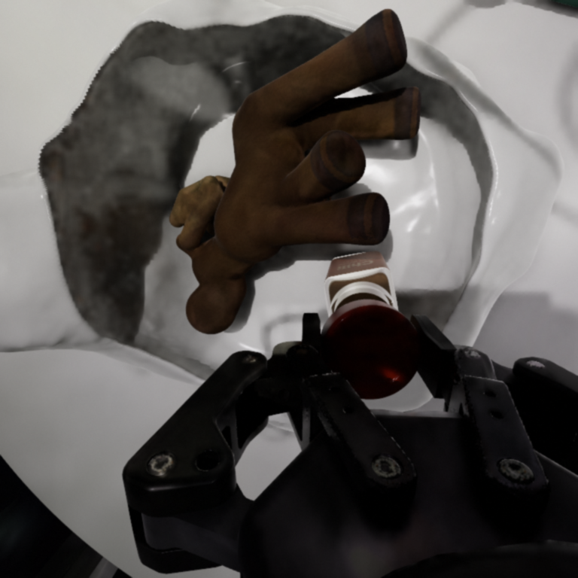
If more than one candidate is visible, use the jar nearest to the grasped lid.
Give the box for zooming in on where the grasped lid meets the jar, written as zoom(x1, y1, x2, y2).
zoom(290, 250, 460, 420)
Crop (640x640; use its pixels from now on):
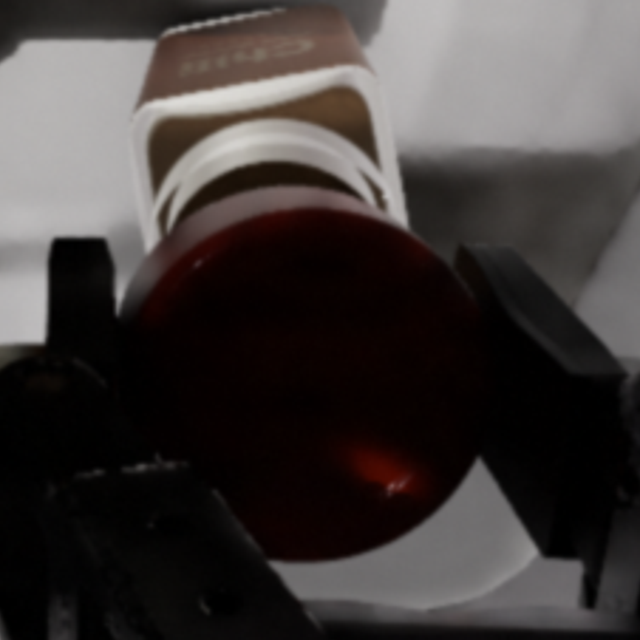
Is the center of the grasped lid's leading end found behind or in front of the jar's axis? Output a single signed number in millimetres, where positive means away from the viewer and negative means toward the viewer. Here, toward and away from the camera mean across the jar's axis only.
2.0
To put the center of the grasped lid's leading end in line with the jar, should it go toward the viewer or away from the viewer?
Toward
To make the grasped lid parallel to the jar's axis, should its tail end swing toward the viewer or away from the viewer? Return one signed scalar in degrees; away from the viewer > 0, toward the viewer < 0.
6
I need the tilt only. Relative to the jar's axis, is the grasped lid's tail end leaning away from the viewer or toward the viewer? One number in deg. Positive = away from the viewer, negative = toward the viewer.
-6
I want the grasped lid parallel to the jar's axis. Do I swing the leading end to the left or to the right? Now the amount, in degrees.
9° right
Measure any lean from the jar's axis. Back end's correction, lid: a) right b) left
b
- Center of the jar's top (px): x=275, y=266
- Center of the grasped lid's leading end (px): x=284, y=353
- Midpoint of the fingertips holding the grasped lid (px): x=274, y=303
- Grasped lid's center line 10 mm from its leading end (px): x=299, y=378
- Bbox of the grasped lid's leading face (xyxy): [112, 185, 458, 514]
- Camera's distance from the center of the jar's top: 19.1 cm
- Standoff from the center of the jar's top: 26.8 mm
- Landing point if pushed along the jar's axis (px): x=278, y=278
